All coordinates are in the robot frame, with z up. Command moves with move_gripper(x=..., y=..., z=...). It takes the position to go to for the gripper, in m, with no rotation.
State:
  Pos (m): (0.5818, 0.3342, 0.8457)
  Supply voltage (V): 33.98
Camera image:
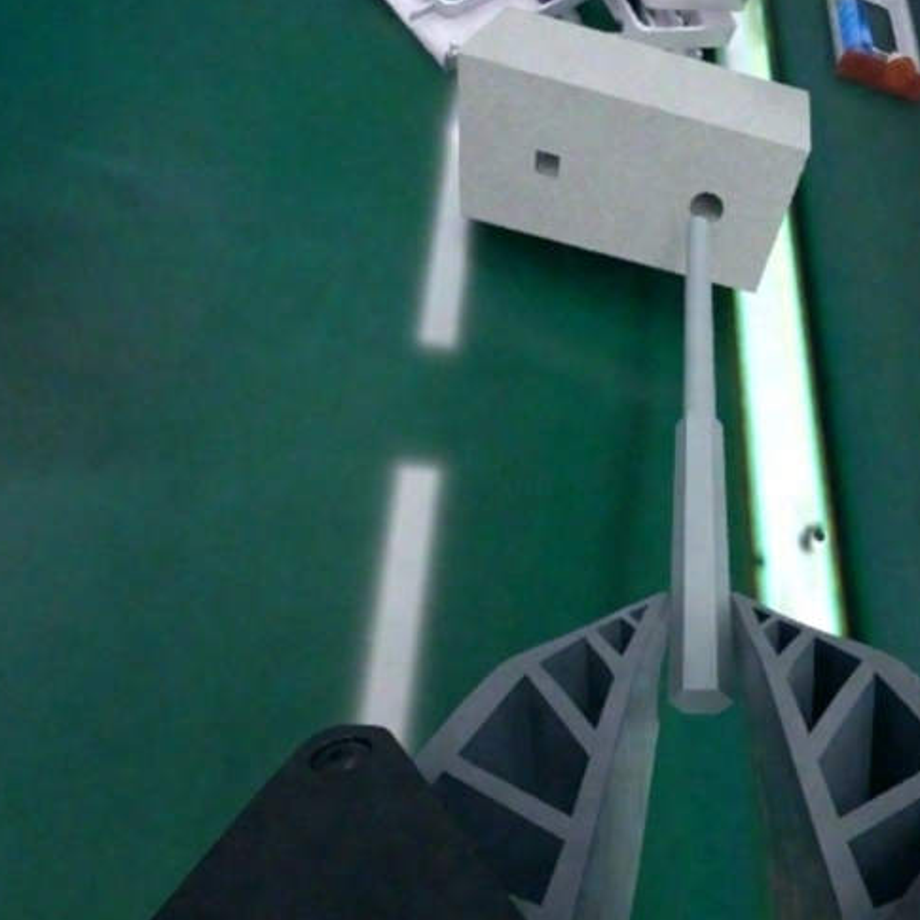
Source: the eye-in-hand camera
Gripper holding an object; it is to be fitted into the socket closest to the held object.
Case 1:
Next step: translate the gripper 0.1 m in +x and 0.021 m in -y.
move_gripper(x=0.6818, y=0.3132, z=0.8457)
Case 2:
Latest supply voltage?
33.98 V
